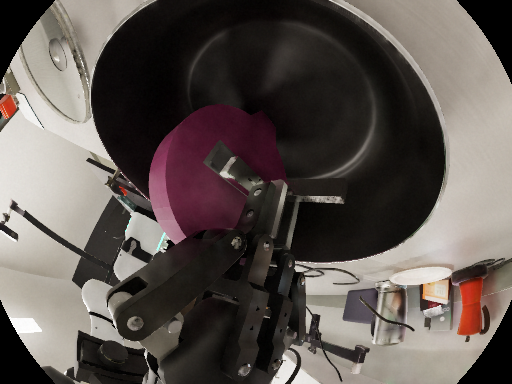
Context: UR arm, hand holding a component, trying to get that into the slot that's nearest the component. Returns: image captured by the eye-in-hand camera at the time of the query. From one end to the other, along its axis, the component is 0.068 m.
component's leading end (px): [251, 189]
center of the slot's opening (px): [244, 180]
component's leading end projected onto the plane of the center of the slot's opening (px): [246, 190]

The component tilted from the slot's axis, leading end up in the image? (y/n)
yes

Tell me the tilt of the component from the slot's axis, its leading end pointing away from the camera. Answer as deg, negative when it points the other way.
5

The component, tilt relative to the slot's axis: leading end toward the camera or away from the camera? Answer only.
away
